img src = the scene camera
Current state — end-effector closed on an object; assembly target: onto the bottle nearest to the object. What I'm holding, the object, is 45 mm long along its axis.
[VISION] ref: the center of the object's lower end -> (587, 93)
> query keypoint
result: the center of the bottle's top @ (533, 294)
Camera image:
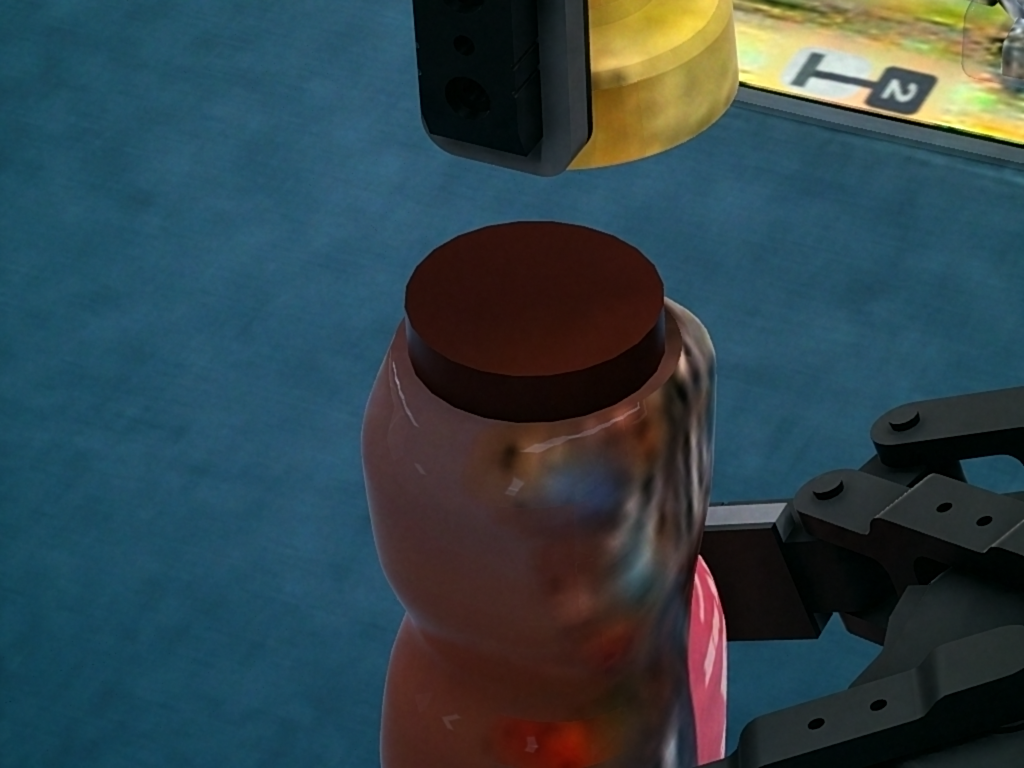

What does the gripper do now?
Tilt the object's tail end 3° right and 3° towards the camera, pivoting on its leading end. Shift the object 8.6 mm left and 10.3 mm towards the camera. Then guide it straight on.
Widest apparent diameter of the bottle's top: 259 px
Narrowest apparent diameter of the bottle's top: 155 px
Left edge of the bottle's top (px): (403, 299)
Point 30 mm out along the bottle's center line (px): (525, 118)
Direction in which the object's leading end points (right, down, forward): [0.09, 0.81, 0.59]

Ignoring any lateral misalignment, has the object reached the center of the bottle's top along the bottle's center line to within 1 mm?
No
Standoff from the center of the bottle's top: 26.8 mm
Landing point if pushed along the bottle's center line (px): (592, 249)
